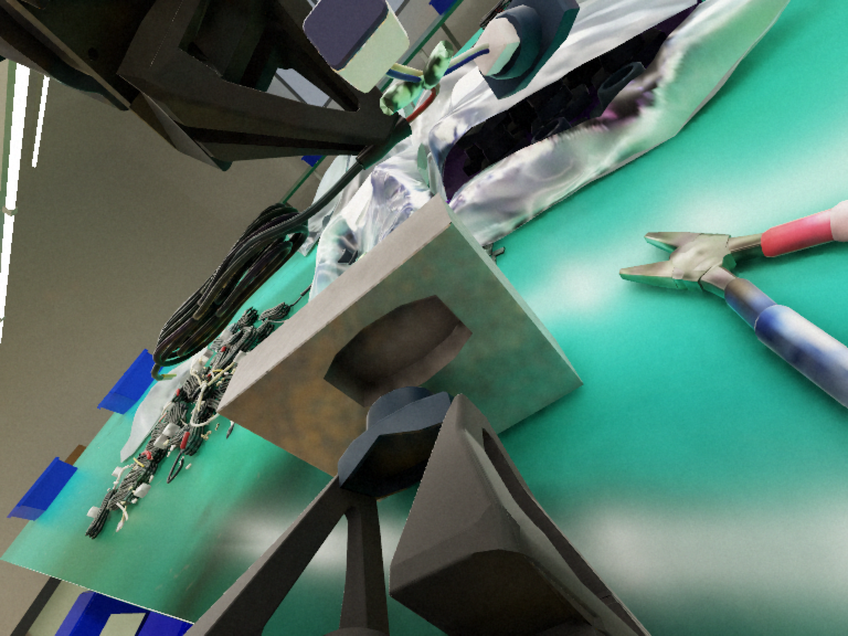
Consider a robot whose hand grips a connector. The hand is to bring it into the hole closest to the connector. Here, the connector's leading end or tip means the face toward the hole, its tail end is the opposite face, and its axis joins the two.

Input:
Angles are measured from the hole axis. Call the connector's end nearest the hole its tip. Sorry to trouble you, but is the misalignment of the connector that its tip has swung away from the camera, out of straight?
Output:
No
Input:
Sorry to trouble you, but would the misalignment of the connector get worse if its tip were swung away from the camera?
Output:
No
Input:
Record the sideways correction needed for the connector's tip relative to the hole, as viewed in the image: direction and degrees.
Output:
Right, 7°
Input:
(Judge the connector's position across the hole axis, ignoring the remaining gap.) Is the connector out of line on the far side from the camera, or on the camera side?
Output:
On the far side from the camera, 19 mm.
